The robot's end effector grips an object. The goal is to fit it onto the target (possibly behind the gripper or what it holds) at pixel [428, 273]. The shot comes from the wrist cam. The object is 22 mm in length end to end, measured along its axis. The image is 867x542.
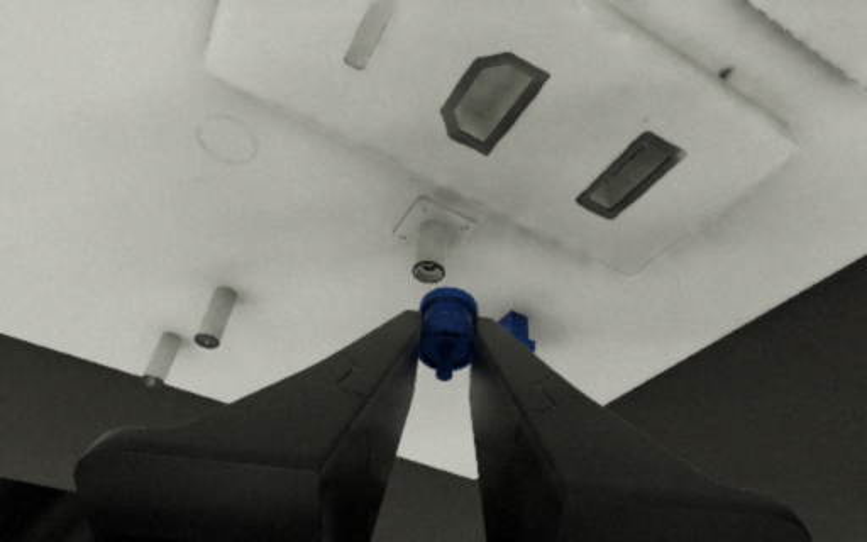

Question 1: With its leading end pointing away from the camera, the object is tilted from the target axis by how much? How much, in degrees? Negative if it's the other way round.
11

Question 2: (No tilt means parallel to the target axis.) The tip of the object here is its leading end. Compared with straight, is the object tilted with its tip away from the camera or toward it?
It's tilted with its tip away from the camera.

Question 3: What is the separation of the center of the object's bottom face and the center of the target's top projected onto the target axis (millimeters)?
10.1 mm

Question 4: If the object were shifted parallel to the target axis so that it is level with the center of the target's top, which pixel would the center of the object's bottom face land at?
(451, 277)
